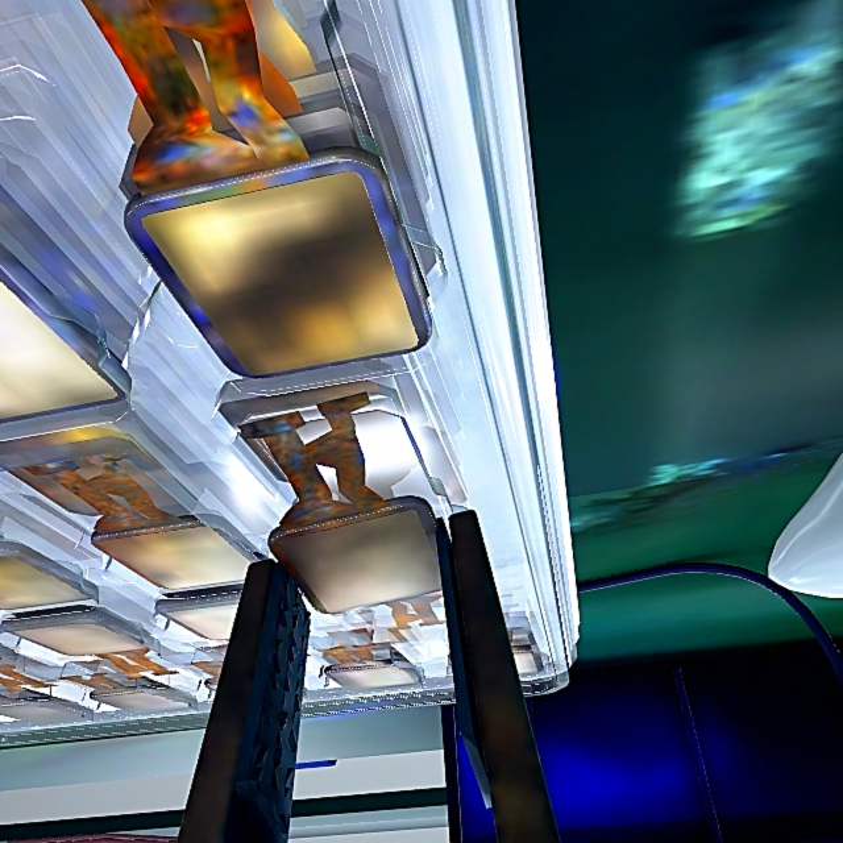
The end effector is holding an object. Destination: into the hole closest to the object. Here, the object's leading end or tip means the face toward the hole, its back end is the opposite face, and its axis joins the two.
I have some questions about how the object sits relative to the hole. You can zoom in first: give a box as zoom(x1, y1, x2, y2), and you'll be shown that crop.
zoom(170, 260, 580, 670)
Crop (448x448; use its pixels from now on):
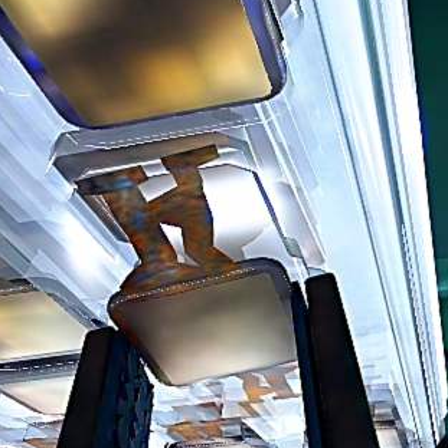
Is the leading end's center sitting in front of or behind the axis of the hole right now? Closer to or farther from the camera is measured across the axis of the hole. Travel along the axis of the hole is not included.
Behind
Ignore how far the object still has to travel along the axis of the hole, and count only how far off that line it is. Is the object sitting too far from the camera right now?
Yes
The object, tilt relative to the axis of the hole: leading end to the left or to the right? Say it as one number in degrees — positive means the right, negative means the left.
-4
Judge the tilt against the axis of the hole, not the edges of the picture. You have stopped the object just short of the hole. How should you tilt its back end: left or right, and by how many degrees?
Left, 4°
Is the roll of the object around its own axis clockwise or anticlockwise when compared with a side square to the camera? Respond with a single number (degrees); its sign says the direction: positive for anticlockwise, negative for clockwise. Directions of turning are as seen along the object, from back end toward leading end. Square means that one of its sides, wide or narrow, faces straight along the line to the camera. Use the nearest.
13
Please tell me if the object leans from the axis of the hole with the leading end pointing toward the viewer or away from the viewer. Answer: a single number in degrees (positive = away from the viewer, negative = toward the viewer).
9
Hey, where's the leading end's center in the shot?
(216, 322)
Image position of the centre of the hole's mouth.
(215, 273)
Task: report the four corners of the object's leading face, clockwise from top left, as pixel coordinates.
(97, 293), (279, 250), (315, 347), (164, 381)
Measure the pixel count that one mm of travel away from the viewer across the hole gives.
2.1
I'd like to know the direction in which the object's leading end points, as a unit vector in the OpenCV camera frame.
[-0.13, -0.74, 0.66]
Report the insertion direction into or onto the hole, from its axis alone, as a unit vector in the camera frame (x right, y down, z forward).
[-0.06, -0.84, 0.53]
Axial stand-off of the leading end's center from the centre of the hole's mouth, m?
0.008 m
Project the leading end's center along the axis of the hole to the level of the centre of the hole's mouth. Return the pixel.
(215, 283)
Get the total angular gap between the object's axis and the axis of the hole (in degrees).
10°
